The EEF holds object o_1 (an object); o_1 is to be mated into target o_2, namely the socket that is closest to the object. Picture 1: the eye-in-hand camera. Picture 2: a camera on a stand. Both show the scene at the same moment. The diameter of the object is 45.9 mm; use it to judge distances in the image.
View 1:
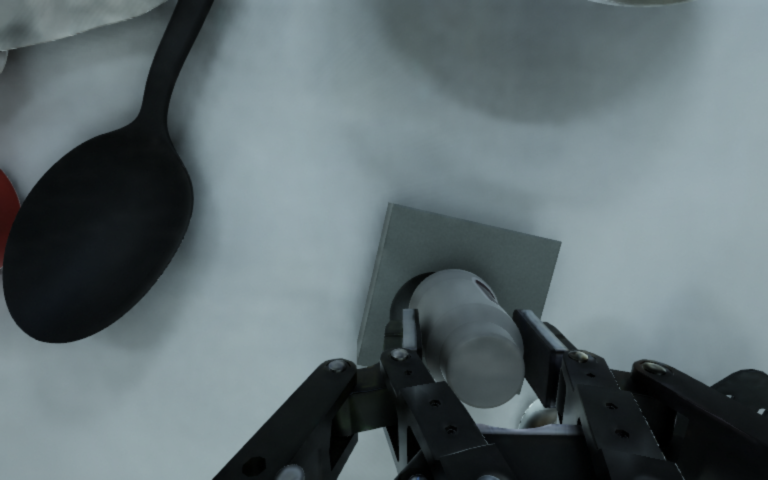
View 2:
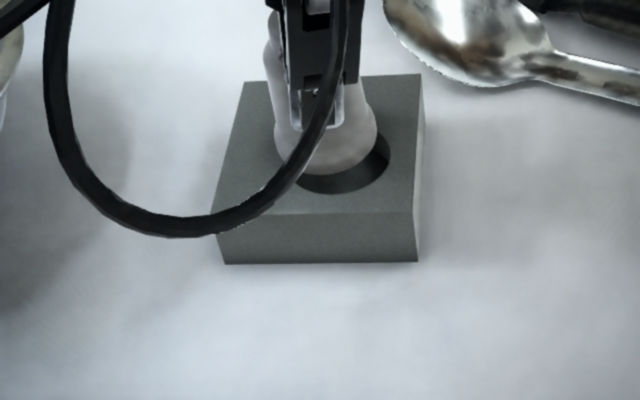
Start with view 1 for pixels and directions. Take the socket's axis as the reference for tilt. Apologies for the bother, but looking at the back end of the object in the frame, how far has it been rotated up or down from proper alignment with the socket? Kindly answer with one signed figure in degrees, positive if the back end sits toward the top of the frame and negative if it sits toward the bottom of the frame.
+2°

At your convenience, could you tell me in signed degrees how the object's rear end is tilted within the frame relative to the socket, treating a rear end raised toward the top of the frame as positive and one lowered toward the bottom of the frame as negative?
+2°

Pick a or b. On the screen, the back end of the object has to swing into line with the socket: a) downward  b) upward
a

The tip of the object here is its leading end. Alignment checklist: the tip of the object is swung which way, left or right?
right

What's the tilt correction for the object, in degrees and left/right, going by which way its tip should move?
6° left

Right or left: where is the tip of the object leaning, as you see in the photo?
right

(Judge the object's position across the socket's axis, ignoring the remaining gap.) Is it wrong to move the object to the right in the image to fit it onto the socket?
Yes

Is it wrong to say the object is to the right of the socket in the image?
No

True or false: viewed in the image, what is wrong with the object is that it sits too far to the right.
True

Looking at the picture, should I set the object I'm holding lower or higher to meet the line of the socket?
lower

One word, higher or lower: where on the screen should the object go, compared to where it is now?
lower
